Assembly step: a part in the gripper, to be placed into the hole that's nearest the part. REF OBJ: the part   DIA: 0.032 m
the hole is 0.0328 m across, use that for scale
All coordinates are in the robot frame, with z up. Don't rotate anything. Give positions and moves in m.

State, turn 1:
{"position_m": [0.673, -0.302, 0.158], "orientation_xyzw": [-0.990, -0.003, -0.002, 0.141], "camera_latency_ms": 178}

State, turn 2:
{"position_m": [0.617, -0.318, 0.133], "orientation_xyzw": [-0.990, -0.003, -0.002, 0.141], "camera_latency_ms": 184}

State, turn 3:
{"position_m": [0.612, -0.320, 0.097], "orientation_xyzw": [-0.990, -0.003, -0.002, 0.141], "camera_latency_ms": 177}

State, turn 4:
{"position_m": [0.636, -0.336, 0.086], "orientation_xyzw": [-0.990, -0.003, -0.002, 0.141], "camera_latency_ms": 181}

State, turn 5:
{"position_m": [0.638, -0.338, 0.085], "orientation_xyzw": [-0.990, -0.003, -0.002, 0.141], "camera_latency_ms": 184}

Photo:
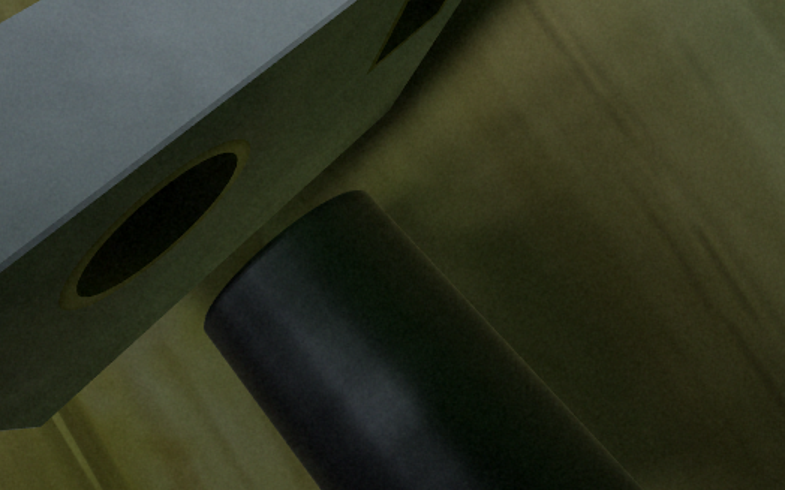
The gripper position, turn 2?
[0.617, -0.318, 0.133]
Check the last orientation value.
[-0.990, -0.003, -0.002, 0.141]
